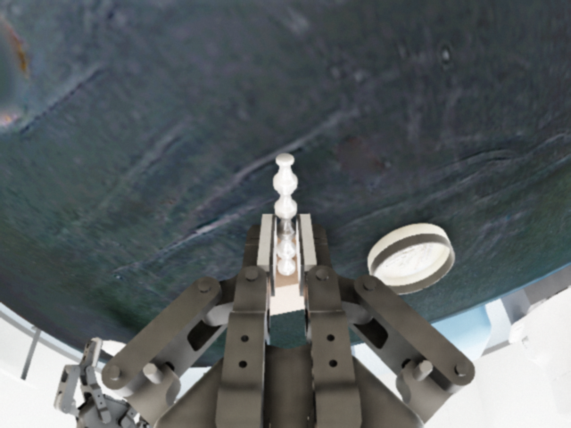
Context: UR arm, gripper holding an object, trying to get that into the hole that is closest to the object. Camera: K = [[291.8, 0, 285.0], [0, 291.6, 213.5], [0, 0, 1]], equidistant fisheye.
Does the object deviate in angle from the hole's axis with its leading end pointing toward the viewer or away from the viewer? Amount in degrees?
Toward, 0.2 degrees

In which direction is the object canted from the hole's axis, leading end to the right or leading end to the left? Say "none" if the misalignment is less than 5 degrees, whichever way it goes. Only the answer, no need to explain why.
none

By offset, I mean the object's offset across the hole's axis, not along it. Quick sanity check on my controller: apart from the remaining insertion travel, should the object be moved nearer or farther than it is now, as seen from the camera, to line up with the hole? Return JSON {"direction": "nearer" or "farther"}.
{"direction": "farther"}

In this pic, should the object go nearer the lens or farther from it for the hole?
Farther

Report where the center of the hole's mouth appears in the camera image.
(286, 260)

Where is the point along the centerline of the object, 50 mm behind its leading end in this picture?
(285, 209)

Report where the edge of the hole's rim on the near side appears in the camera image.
(285, 269)

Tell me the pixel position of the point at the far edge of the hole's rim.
(286, 252)

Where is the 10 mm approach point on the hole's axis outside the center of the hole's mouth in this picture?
(286, 251)

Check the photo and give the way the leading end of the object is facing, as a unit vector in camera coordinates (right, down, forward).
[0.01, 0.73, 0.69]

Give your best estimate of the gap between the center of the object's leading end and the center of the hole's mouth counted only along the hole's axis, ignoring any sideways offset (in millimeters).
1.0 mm

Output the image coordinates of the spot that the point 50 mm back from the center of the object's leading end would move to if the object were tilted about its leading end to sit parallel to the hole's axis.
(287, 209)

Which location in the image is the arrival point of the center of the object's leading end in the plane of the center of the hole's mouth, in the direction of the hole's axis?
(286, 269)

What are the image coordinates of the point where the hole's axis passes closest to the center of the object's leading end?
(286, 259)
